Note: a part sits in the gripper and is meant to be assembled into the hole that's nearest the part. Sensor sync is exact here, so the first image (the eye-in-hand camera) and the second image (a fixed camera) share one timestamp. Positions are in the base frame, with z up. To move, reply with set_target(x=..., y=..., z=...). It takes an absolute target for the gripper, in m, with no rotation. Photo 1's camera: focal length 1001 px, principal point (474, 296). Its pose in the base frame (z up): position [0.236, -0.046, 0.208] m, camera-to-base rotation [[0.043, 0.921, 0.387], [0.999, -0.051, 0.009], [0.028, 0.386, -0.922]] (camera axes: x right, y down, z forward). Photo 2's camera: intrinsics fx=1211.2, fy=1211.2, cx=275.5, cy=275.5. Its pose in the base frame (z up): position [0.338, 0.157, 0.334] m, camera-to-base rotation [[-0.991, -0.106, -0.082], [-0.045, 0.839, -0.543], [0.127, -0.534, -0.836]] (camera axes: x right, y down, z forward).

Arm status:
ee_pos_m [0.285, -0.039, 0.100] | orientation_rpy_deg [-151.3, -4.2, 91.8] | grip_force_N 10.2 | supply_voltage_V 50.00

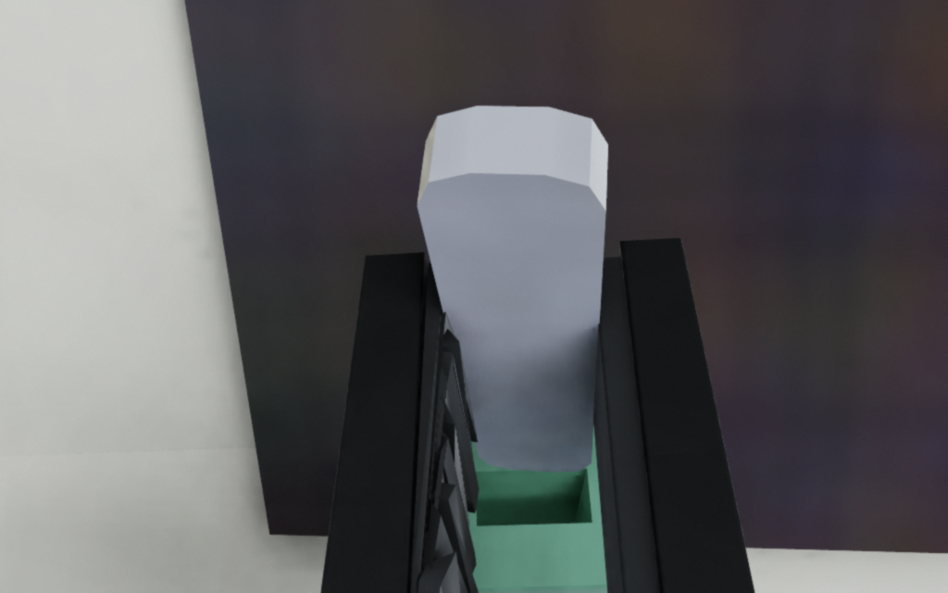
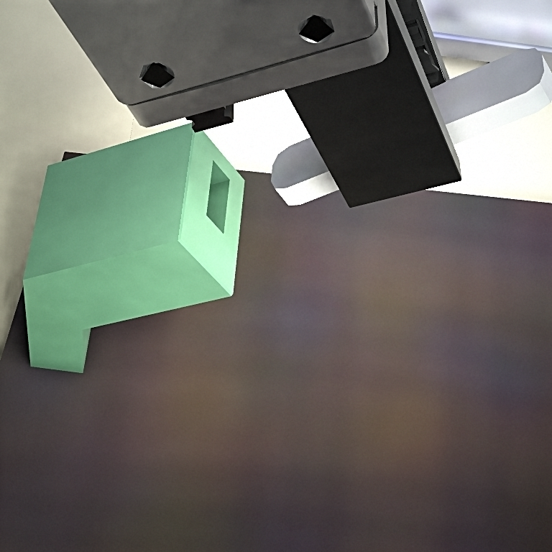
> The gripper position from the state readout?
[0.285, -0.039, 0.100]
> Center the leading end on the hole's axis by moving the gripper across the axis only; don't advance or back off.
set_target(x=0.285, y=-0.039, z=0.100)
